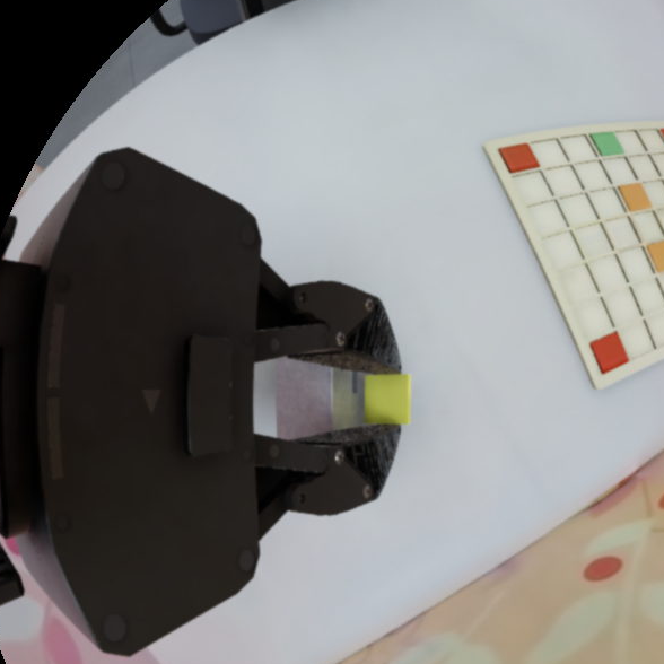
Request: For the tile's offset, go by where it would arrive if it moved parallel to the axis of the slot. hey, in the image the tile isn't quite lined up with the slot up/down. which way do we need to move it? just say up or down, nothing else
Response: up
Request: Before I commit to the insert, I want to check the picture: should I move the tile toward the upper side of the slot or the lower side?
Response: Move it toward the upper side in the picture.
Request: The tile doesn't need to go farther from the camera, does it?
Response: No, it doesn't.
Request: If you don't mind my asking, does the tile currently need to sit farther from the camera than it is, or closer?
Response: closer
